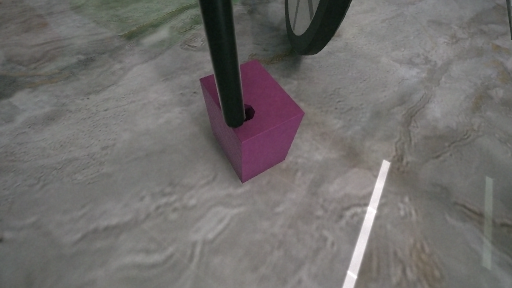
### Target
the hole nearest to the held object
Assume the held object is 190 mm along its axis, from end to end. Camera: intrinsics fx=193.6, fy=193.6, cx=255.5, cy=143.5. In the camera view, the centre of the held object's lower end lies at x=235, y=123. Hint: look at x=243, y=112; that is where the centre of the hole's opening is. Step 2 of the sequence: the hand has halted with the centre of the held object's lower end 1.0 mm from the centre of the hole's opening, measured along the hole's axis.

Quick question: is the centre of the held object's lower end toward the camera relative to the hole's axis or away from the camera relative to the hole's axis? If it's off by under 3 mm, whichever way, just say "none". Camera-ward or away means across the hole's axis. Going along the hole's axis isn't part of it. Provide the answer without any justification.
toward

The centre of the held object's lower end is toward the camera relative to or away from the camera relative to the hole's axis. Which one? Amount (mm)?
toward, 6.3 mm

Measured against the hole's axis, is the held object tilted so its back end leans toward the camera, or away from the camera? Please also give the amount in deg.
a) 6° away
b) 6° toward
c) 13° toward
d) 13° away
d

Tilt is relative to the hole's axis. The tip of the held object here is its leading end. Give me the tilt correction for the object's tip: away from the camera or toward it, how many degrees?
Away from the camera, 13°

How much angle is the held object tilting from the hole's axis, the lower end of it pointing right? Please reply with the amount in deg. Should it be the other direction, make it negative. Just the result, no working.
+5

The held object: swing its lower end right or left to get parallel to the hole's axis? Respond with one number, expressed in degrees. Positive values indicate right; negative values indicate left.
-5

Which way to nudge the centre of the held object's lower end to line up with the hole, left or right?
right

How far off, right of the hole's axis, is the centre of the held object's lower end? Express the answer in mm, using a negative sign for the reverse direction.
-3.5

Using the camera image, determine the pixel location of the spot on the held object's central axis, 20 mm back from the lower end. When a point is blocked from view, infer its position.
x=227, y=76

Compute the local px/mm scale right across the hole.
2.3

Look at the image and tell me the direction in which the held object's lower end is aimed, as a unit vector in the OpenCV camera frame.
[0.05, 0.68, 0.73]

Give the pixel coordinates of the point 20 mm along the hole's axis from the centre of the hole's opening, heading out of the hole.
x=243, y=74

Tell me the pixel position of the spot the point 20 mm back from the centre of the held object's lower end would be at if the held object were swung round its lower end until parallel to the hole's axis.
x=233, y=85

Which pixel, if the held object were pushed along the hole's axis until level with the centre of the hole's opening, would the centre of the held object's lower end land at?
x=235, y=124
